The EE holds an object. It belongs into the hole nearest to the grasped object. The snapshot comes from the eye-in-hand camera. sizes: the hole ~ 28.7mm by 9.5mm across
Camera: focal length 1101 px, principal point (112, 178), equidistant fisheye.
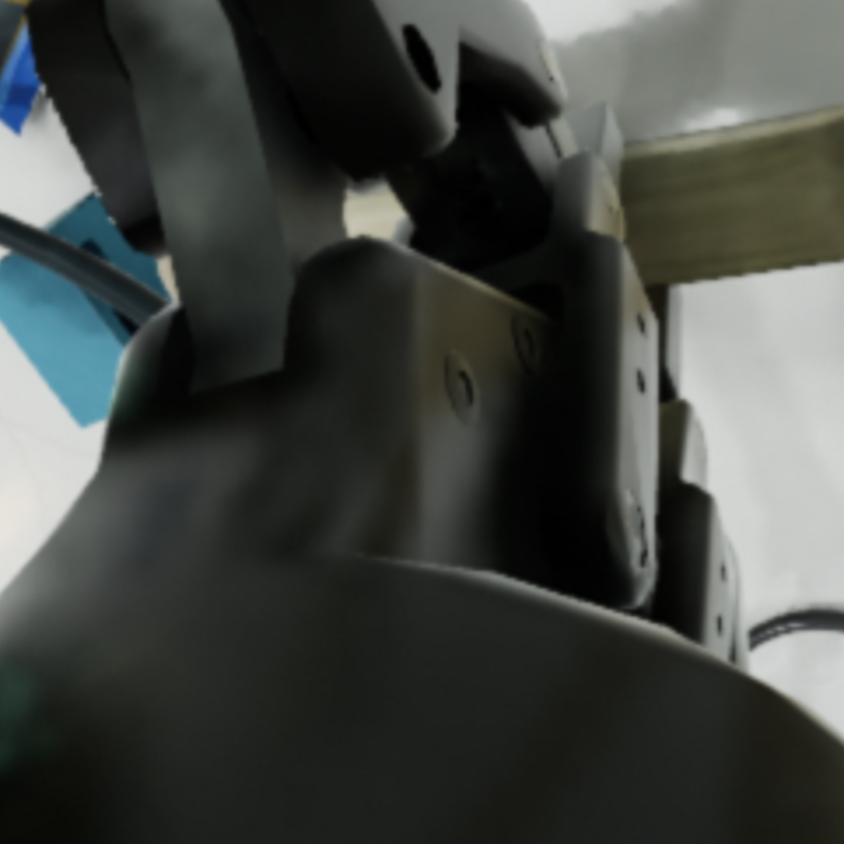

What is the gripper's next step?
Tilt the object's tail end 13° up in the image and 12° away from the camera, pivoting on its leading end. Twist it 3° counterclockwise, as seen from its tail end. Move the object 0.0042 m up in the image and 0.0031 m away from the camera. Then push it straight in.
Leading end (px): (174, 277)
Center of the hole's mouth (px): (114, 290)
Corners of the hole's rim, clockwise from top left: (70, 254), (91, 236), (156, 325), (136, 344)
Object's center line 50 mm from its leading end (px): (316, 262)
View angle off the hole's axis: 42°
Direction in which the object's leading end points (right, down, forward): [-0.53, 0.13, 0.84]
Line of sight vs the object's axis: 35°
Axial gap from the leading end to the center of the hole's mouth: 0.0244 m
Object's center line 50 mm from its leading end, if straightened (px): (324, 195)
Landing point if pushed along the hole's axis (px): (113, 309)
